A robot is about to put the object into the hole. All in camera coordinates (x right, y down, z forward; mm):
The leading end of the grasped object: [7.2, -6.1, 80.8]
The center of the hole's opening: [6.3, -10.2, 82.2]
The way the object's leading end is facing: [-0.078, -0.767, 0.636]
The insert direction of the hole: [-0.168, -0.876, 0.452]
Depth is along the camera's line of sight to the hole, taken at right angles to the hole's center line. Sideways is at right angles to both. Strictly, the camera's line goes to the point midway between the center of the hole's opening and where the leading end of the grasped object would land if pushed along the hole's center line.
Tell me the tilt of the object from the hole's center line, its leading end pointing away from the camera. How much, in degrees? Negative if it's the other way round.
13
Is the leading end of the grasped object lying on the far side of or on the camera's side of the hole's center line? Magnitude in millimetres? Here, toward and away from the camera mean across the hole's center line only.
0.6 mm to the far side
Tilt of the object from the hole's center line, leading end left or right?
Right
